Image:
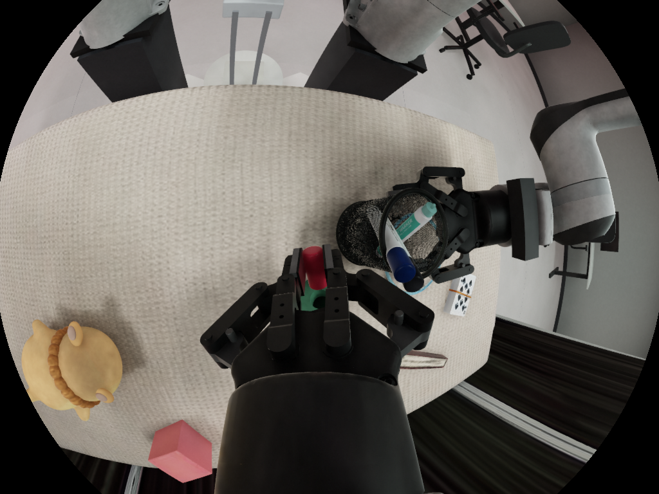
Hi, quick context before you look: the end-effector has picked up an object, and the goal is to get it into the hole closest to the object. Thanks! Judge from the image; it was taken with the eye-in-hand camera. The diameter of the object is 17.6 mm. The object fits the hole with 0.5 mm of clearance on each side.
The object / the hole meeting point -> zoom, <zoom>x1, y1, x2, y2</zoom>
<zoom>250, 220, 350, 320</zoom>
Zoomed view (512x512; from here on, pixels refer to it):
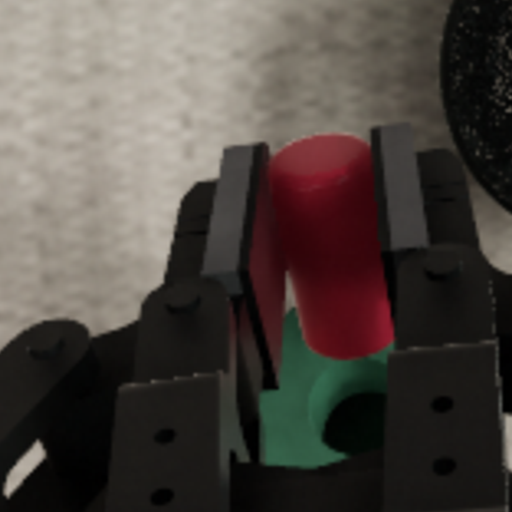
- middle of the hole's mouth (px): (358, 406)
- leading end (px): (354, 333)
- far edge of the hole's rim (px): (343, 360)
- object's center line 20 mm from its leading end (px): (334, 233)
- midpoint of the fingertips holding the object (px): (326, 206)
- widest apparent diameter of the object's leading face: 101 px
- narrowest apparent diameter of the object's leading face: 56 px
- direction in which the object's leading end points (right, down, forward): [0.14, 0.89, 0.43]
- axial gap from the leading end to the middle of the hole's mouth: 13 mm
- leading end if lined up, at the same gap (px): (350, 383)
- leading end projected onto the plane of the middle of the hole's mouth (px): (361, 358)

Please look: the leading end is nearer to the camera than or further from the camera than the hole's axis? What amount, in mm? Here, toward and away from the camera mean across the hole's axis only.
9 mm further

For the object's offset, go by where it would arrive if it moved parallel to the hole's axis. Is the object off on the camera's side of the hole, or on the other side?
the other side

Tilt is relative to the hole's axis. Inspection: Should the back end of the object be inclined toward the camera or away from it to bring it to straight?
The back end should be inclined 35° toward the camera.

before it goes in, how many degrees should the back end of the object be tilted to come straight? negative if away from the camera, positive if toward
+35°

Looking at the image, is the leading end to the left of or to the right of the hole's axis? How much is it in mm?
3 mm right

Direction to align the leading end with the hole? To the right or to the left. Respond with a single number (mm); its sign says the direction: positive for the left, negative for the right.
+3
